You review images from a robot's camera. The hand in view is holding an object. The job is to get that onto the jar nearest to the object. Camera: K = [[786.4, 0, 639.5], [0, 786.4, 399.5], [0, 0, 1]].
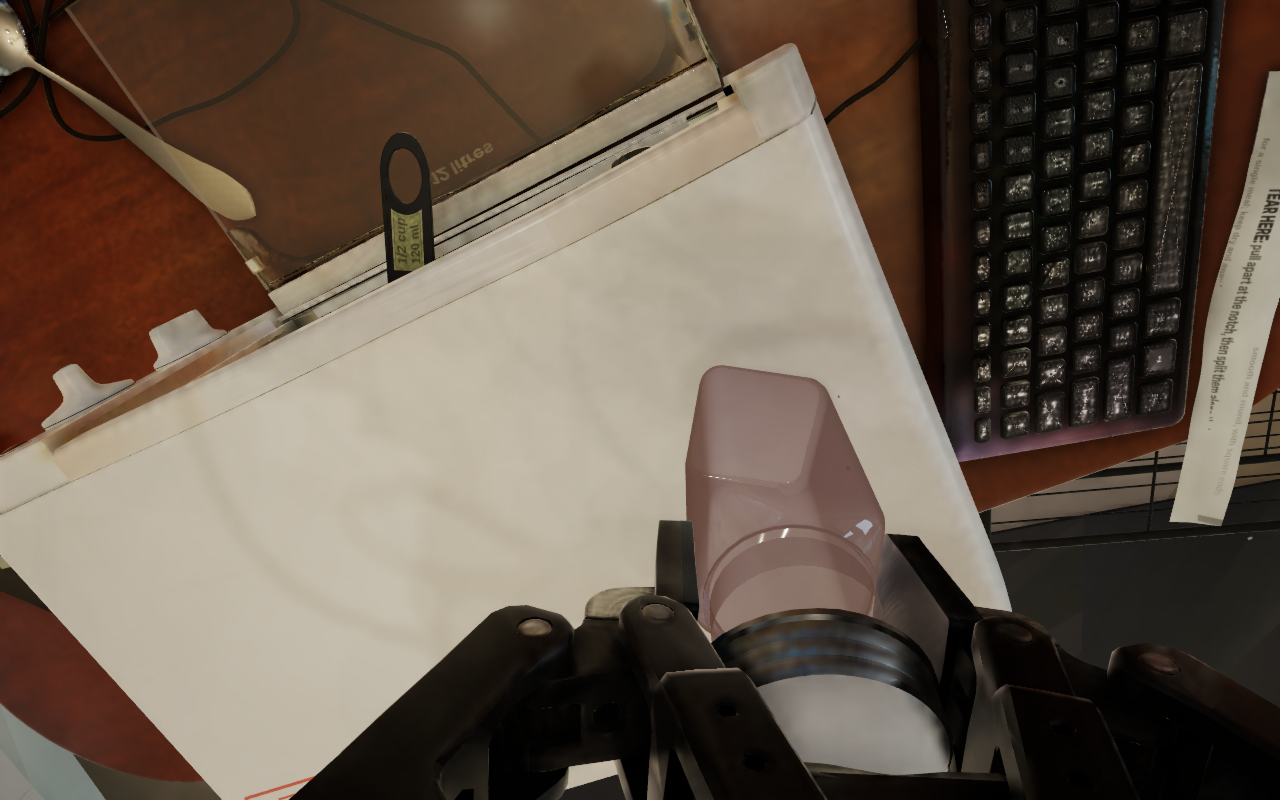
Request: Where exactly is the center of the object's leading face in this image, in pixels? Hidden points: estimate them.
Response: (807, 699)
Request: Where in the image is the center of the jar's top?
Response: (799, 639)
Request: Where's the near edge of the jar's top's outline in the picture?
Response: (788, 566)
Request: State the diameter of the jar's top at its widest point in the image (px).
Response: 177 px
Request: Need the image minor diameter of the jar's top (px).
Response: 141 px
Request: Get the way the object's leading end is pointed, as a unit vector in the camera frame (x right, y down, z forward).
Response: [0.06, -0.51, 0.86]
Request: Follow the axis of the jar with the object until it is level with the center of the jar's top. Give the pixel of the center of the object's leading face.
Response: (792, 600)
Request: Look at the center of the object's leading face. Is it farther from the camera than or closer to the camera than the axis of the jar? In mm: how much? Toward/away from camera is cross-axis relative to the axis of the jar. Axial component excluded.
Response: Closer, 10.2 mm
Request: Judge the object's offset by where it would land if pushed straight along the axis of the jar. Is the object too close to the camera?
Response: Yes.
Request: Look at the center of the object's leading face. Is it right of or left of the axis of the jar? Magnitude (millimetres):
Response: Left, 0.3 mm
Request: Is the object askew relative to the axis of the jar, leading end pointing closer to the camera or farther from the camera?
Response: Closer
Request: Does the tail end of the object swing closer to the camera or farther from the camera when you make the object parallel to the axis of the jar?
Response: Closer
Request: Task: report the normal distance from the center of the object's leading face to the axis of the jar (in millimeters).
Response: 10.2 mm
